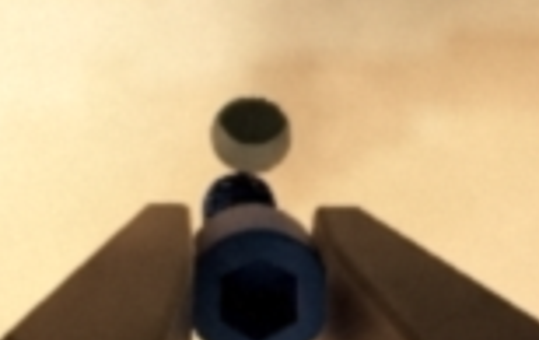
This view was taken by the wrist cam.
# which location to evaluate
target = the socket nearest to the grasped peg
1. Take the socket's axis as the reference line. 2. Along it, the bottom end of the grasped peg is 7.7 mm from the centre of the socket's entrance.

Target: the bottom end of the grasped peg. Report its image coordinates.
(238, 207)

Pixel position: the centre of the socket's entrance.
(251, 135)

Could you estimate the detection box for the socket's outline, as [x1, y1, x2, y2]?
[212, 97, 290, 173]

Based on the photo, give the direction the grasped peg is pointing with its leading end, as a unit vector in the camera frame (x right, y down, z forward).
[0.02, -0.16, 0.99]

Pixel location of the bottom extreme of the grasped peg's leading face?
(238, 243)

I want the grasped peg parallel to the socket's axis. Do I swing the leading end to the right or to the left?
Right

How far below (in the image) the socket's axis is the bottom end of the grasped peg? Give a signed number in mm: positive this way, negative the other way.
+6.2

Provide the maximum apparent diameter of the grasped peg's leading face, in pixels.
75

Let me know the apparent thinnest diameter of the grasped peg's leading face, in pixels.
71

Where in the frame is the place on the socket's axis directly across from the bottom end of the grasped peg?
(249, 151)

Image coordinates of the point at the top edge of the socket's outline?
(251, 96)

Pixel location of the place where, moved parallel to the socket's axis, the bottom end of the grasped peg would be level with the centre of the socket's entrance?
(240, 188)

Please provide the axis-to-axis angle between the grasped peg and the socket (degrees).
5
